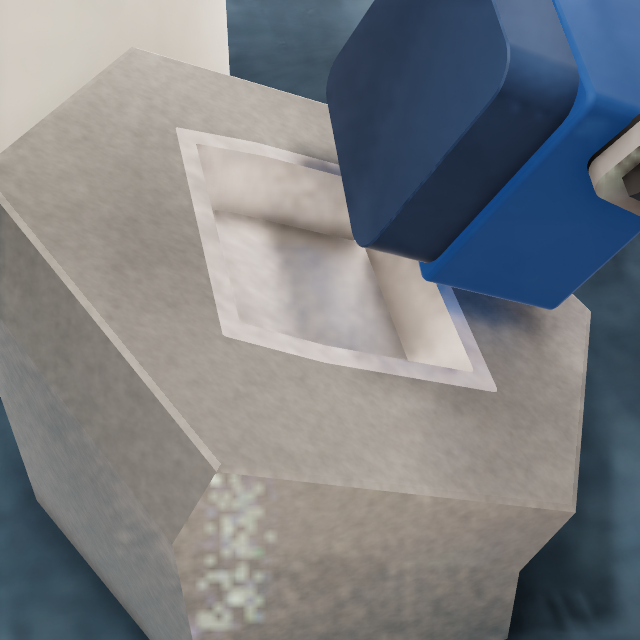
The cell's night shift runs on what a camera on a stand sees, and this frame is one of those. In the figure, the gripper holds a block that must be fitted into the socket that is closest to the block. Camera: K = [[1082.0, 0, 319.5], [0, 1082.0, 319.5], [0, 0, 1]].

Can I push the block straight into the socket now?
Not yet. Swing the block's back end 6 degrees to the left and 9 degrees away from the viewer, pivoting on its leading end. Shift the block 13.9 mm to the left and 31.1 mm toward the viewer. Then guide it straight in.
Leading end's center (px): [432, 191]
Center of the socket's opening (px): [329, 250]
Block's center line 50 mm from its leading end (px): [554, 48]
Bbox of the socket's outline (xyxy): [194, 137, 474, 372]
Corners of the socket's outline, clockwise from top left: [194, 137], [394, 190], [474, 372], [241, 330]
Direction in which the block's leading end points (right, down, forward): [-0.47, 0.55, 0.69]
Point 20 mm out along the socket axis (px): [368, 185]
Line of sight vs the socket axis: 59 degrees
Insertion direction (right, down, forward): [-0.43, 0.70, 0.57]
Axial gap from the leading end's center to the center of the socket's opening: 12.0 mm
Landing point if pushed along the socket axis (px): [410, 227]
